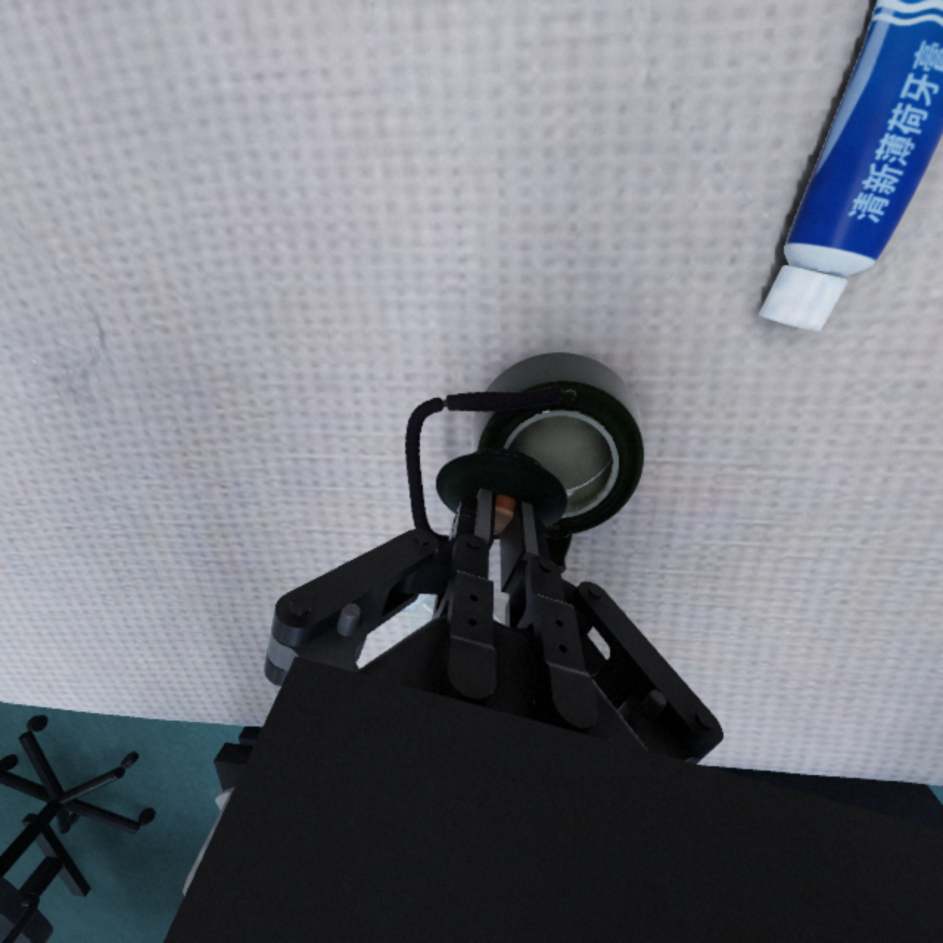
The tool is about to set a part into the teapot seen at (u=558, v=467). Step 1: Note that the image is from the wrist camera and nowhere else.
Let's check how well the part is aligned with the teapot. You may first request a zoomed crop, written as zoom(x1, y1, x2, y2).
zoom(260, 270, 610, 620)
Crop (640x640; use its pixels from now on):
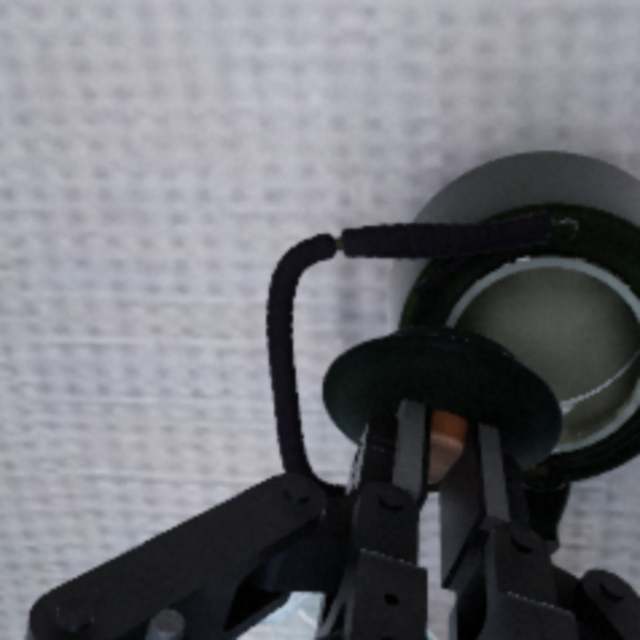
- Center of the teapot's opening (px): (545, 360)
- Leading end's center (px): (447, 375)
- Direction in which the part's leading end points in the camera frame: [0.20, -0.80, 0.57]
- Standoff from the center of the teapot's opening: 17 mm
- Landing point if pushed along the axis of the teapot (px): (450, 350)
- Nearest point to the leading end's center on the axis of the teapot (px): (549, 387)
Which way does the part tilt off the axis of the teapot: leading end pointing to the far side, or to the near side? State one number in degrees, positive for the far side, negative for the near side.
-30
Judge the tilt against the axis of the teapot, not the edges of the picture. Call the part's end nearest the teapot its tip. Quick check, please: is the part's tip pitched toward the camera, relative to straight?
Yes
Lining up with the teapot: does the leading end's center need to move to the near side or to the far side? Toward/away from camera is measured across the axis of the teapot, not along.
Far side
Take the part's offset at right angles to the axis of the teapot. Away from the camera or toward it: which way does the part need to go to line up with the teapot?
away
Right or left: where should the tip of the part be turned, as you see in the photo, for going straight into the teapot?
left
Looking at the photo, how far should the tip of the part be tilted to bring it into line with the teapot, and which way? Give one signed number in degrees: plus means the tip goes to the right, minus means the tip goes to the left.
-7°
